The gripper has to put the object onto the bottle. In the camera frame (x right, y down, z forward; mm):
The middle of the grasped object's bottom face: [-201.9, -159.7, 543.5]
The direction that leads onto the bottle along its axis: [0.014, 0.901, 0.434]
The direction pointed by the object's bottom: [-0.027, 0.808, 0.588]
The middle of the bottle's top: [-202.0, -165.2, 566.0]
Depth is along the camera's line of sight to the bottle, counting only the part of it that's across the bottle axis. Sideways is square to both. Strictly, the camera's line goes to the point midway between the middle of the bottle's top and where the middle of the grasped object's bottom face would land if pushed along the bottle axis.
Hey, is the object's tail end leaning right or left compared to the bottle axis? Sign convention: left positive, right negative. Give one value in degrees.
1
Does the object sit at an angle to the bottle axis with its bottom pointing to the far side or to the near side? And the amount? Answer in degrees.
Far side, 10 degrees
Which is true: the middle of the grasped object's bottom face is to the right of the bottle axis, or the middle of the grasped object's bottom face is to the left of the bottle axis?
Left
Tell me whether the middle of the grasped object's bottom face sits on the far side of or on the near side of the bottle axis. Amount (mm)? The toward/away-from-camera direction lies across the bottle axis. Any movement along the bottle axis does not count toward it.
Near side, 21.4 mm
